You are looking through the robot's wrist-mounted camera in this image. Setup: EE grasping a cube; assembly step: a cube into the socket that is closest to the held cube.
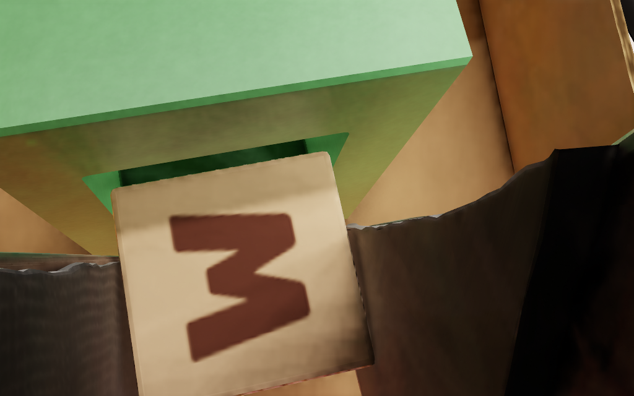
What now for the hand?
Roll the cube 3 degrees clockwise, as seen from its tail end. Then slide it straight in.
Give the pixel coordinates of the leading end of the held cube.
[227, 195]
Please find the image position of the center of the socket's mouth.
[223, 189]
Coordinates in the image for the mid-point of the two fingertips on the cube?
[241, 232]
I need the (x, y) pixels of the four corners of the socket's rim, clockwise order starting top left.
[79, 177], [350, 131], [317, 198], [128, 233]
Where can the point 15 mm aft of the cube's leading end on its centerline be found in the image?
[244, 288]
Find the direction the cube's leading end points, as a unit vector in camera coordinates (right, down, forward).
[-0.21, -0.95, 0.23]
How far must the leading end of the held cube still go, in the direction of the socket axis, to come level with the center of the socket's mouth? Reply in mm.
1.2 mm
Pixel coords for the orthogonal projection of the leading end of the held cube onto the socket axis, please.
[224, 196]
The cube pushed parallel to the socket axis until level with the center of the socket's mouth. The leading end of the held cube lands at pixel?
[226, 189]
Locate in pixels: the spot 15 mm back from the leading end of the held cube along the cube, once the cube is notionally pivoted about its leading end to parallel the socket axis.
[245, 288]
